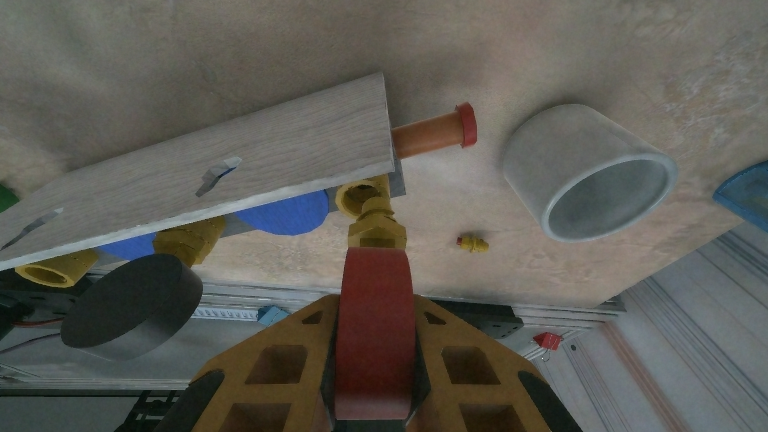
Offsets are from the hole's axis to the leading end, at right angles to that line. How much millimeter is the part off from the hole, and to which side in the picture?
7 mm to the right
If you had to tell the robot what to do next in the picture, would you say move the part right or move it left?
I'd say move it left.
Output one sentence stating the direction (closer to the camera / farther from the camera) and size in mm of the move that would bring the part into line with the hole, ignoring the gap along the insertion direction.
Move it 3 mm farther from the camera.
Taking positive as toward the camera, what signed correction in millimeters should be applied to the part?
-3 mm
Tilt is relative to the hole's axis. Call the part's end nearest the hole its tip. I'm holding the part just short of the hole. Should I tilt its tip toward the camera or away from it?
Toward the camera.
